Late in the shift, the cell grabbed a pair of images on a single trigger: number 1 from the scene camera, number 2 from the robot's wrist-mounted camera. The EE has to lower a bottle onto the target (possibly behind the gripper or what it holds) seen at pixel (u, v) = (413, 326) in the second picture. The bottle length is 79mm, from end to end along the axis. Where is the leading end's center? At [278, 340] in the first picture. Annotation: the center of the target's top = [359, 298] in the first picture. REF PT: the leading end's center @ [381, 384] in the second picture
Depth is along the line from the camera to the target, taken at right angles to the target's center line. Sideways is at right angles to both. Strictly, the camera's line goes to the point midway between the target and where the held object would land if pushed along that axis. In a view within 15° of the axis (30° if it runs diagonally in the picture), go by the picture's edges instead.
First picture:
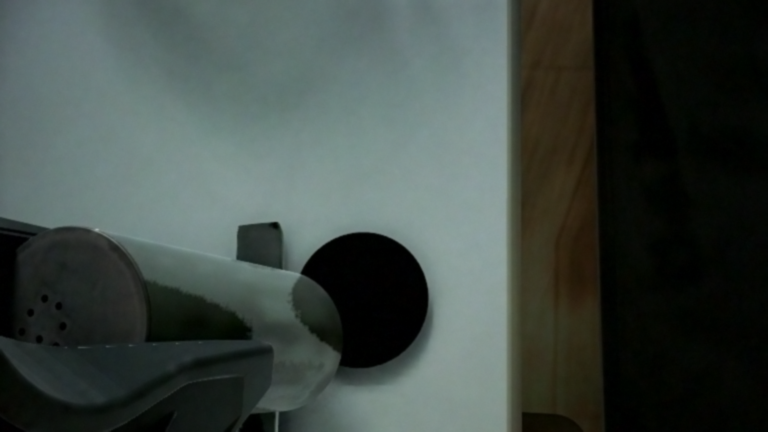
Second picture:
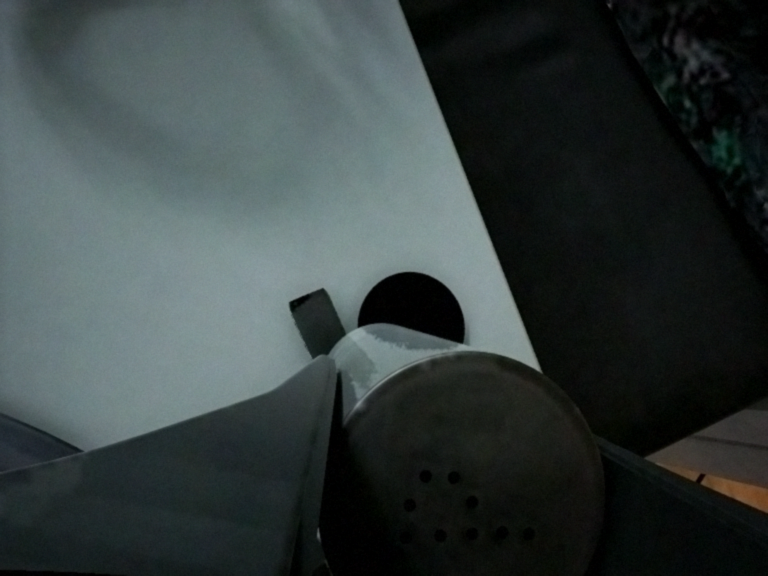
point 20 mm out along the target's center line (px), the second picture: [436, 319]
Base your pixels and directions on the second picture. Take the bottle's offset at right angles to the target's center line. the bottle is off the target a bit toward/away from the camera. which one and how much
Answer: toward, 14 mm
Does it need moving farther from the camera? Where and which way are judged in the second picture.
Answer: Yes.
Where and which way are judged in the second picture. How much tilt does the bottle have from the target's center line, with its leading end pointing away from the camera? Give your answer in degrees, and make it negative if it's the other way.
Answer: +8
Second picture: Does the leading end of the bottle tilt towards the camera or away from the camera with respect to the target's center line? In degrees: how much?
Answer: away, 8 deg
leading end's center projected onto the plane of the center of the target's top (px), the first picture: [289, 345]
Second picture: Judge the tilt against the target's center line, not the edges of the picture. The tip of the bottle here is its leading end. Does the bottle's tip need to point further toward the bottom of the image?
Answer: Yes
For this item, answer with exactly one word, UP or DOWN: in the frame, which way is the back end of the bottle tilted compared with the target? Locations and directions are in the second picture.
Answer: DOWN
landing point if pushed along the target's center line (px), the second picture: [373, 383]
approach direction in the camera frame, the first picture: [0.19, 0.23, 0.95]
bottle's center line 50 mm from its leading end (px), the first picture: [160, 332]
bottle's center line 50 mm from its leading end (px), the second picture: [417, 432]
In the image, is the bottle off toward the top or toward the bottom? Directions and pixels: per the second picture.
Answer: Bottom
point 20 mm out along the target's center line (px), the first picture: [340, 284]
